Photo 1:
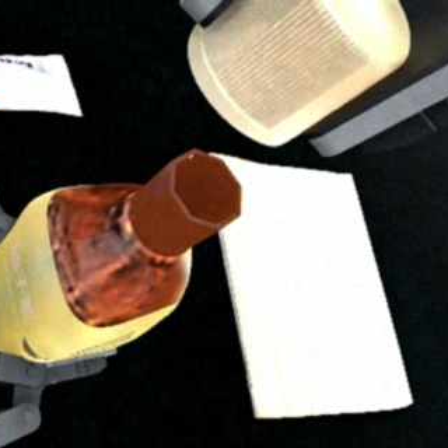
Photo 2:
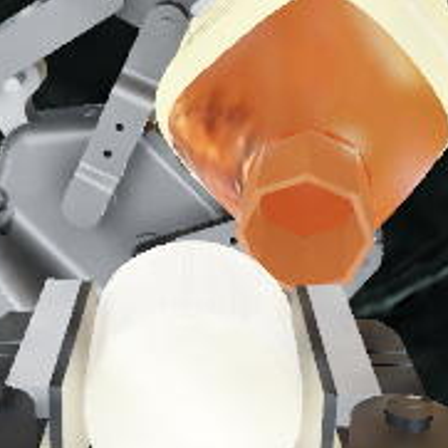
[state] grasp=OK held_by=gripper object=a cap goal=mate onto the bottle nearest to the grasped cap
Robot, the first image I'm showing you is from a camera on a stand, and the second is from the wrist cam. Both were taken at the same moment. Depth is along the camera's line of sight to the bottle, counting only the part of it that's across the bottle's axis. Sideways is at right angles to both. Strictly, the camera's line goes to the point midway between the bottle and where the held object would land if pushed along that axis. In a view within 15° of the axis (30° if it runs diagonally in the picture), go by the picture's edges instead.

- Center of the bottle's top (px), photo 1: (207, 188)
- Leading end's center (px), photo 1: (240, 83)
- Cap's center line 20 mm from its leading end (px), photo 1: (330, 14)
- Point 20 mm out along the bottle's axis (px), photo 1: (260, 150)
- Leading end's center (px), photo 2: (195, 331)
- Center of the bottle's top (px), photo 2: (304, 237)
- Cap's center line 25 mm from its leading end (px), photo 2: (193, 414)
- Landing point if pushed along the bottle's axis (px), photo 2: (215, 241)
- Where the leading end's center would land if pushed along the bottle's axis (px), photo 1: (159, 157)

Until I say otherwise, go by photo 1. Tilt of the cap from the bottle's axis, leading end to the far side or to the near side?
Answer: Near side

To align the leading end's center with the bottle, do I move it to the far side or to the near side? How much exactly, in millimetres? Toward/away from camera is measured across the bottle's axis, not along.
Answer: Far side, 6.1 mm

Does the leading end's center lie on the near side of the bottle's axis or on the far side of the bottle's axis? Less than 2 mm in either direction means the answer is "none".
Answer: Near side

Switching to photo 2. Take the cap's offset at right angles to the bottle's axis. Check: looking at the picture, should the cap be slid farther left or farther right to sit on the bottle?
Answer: Farther right

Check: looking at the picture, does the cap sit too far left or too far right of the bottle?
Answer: Too far left
